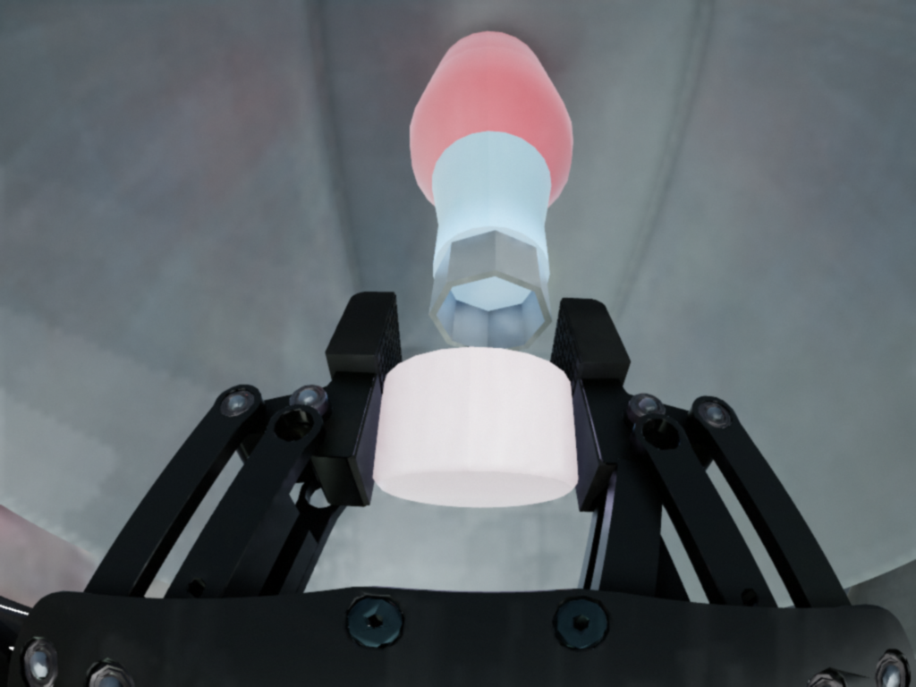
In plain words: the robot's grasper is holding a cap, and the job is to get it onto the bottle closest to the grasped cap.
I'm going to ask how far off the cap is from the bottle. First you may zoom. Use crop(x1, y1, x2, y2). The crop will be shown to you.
crop(250, 150, 730, 630)
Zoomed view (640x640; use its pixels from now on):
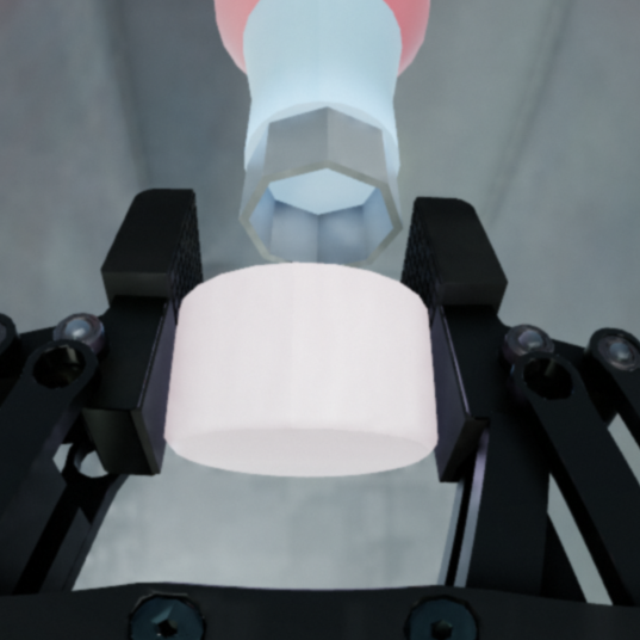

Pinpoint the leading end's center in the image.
[303, 326]

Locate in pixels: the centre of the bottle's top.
[321, 223]

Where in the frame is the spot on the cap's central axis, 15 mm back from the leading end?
[300, 449]

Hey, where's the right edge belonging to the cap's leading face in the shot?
[426, 326]

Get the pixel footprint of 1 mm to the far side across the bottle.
4.6

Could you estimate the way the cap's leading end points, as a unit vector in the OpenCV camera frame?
[0.03, -0.86, 0.52]

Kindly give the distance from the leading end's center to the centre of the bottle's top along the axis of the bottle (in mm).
20.8 mm

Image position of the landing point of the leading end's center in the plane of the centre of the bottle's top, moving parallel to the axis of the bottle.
[308, 204]

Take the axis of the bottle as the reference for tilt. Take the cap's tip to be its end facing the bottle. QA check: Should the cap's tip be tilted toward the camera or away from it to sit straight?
The tip should be tilted 9.0° away from the camera.

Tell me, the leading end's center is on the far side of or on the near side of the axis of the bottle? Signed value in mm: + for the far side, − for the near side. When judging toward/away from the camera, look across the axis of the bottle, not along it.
-3.9

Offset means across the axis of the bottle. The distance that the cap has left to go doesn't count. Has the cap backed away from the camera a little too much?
No
